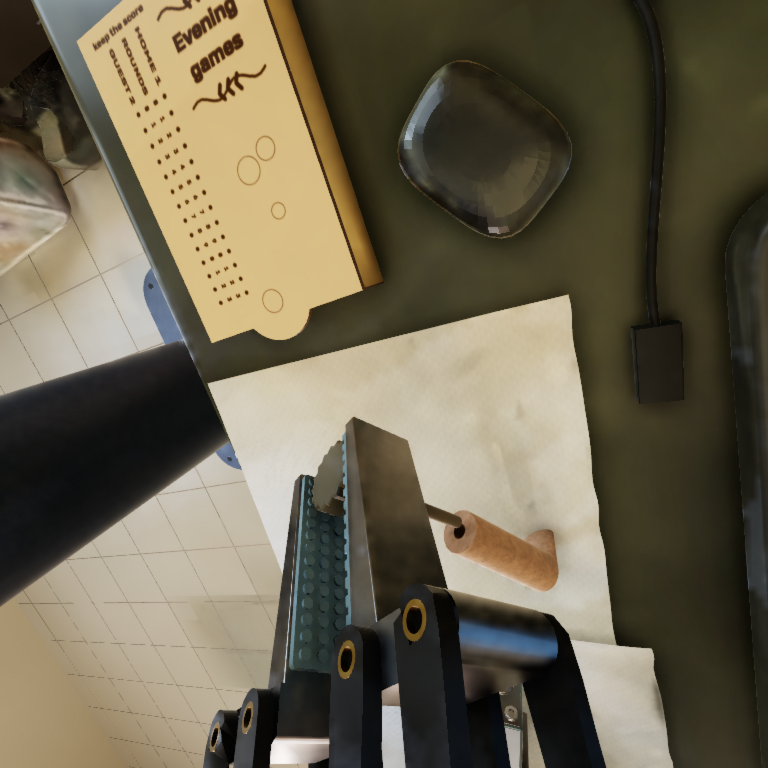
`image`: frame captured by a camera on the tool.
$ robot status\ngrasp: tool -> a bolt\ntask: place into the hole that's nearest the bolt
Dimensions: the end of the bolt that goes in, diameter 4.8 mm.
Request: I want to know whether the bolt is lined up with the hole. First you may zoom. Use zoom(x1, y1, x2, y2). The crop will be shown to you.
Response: zoom(420, 470, 520, 570)
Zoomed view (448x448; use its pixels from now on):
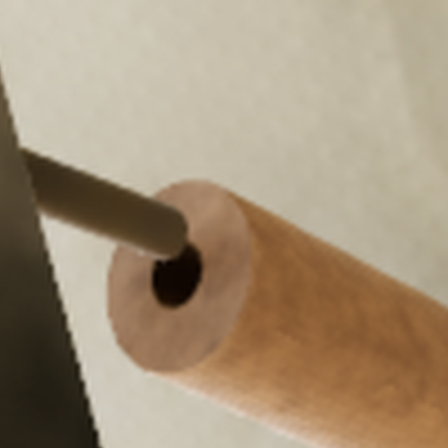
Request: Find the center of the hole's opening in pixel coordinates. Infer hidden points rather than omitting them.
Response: [176, 274]
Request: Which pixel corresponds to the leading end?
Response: [171, 234]
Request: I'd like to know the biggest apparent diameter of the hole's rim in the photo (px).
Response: 67 px
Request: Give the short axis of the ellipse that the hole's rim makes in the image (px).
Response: 47 px
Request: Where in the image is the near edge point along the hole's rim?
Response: [198, 285]
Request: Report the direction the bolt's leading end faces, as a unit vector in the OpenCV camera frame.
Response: [0.81, 0.42, 0.41]
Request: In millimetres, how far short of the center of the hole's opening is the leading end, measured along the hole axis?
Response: 4.2 mm
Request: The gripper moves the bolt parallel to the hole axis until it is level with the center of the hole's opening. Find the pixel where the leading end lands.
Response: [202, 250]
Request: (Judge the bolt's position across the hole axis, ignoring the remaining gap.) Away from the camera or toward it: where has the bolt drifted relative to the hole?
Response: Toward it
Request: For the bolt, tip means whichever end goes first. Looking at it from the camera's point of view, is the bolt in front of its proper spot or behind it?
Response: front
